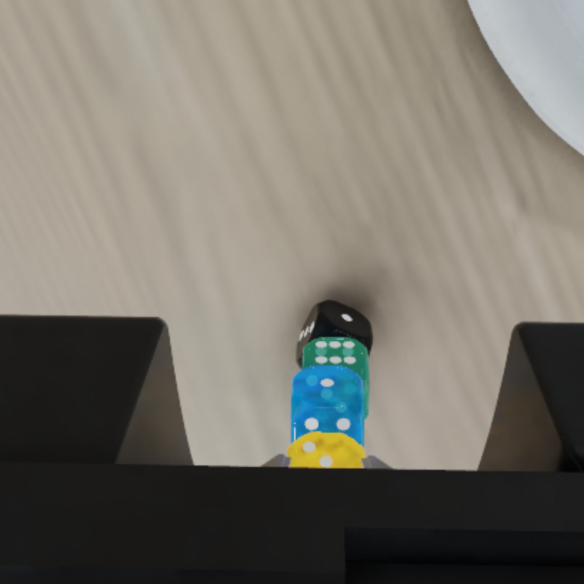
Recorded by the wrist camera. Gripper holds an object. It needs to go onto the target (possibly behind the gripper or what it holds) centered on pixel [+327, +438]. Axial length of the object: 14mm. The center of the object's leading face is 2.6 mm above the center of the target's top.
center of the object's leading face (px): (325, 456)
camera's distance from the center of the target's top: 17.1 cm
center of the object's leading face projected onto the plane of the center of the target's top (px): (325, 446)
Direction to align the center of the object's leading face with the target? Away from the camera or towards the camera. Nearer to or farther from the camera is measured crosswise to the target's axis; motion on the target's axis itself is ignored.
towards
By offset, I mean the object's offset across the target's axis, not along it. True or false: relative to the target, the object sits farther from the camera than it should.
True
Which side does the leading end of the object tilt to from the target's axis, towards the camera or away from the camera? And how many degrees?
towards, 13°
